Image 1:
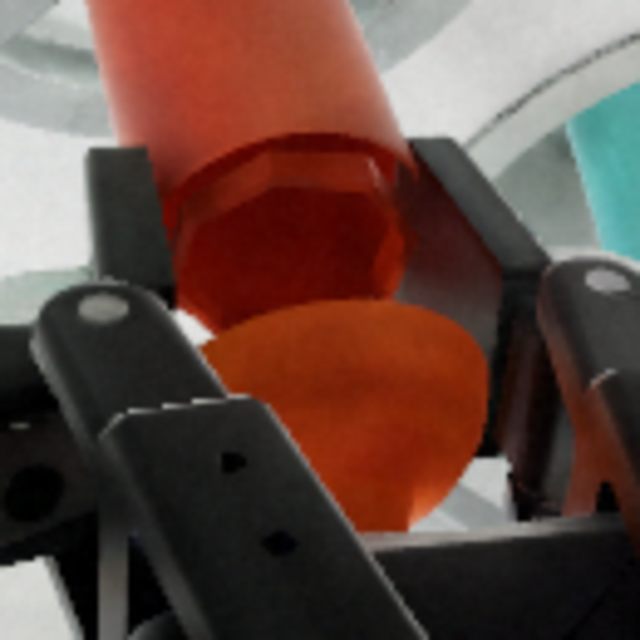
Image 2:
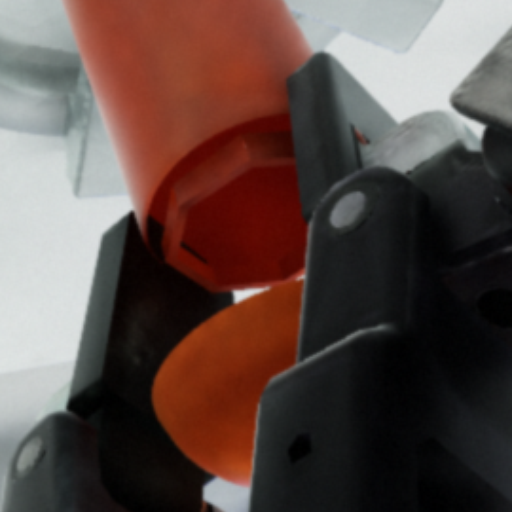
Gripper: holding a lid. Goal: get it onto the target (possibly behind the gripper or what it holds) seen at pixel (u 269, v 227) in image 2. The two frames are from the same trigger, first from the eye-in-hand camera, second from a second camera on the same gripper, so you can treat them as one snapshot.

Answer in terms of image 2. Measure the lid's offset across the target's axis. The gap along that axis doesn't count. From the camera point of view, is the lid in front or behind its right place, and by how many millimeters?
In front, 3 mm

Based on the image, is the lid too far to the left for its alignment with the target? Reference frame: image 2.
Yes

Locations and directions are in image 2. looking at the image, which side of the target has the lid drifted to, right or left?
left
